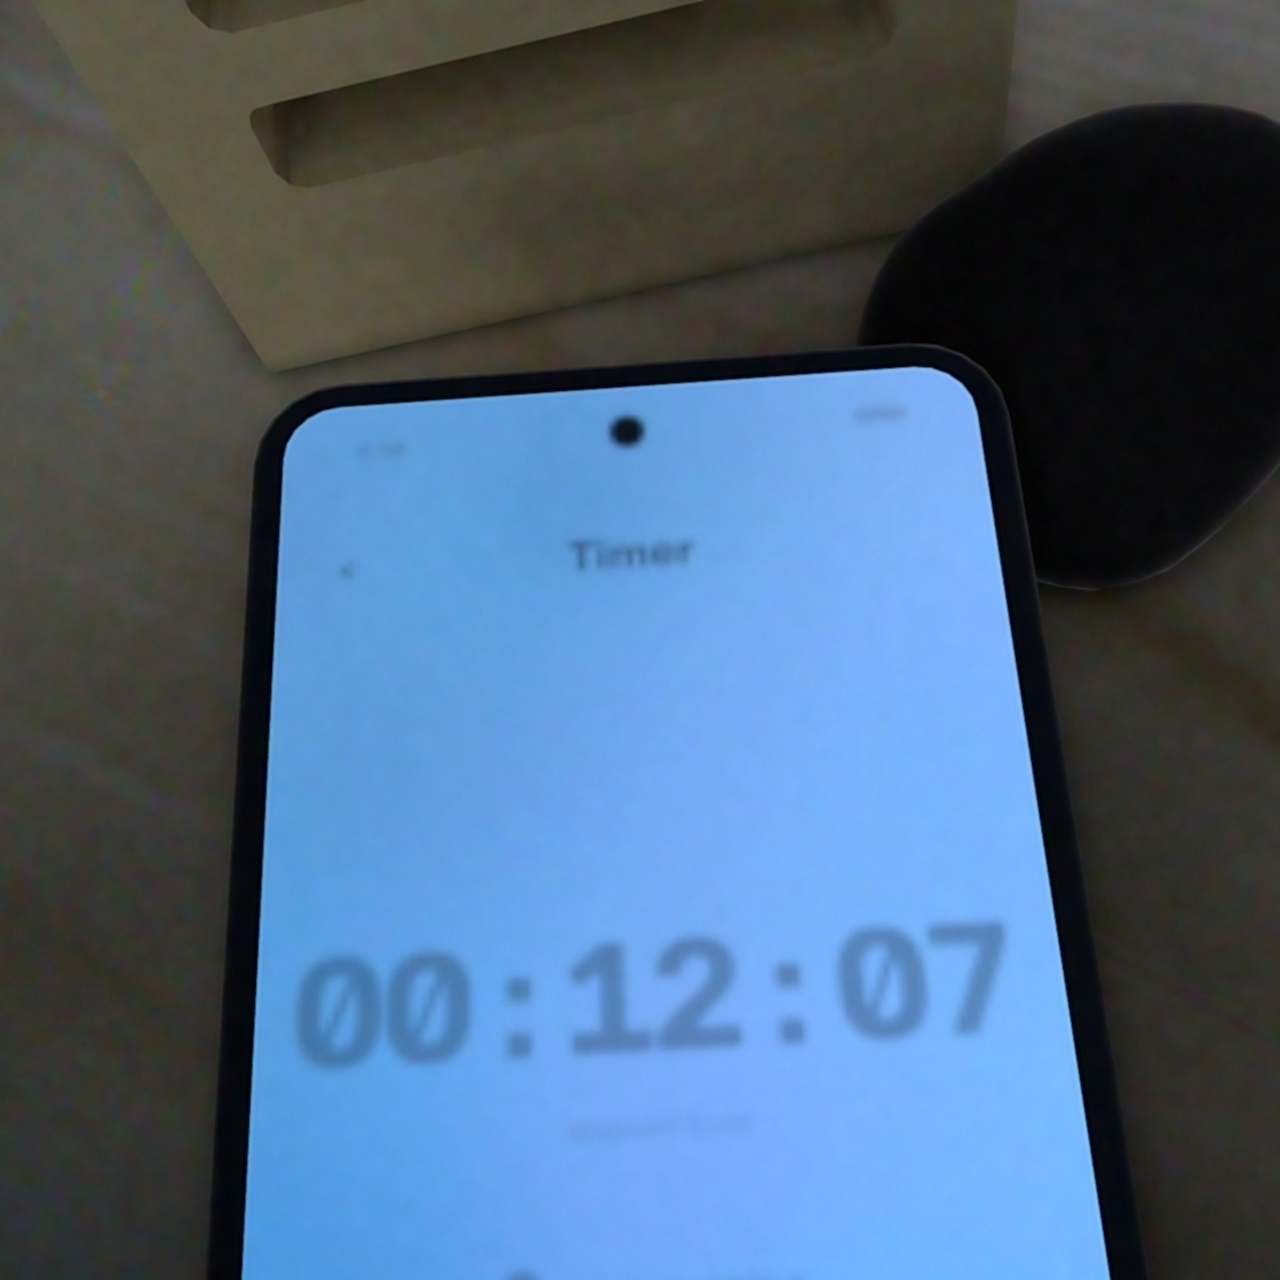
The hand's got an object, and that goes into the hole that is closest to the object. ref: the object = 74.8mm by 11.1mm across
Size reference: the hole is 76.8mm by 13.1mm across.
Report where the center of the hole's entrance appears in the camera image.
(575, 80)
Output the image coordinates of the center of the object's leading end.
(626, 383)
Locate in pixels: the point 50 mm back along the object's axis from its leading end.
(650, 865)
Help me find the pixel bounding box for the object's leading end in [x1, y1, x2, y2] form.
[293, 333, 958, 430]
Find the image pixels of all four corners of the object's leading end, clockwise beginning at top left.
(293, 380), (958, 333), (943, 387), (321, 430)
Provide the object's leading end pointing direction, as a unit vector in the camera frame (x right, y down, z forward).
[-0.05, -0.93, 0.35]
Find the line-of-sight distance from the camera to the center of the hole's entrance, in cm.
17.5 cm
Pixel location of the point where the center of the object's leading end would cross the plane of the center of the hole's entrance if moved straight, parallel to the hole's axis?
(573, 84)
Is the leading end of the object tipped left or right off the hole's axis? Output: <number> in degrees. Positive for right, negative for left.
6
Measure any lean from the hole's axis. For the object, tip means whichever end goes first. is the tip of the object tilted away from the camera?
no
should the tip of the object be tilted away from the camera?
yes
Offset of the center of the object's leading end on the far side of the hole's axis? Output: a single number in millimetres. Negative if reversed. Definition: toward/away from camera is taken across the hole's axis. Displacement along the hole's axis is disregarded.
0.5
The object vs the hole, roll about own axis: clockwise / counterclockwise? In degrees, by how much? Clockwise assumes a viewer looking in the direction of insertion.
Clockwise, 5°
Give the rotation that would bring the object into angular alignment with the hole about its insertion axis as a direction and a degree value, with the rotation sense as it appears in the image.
anticlockwise 5 deg
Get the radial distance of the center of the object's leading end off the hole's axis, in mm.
0.6 mm
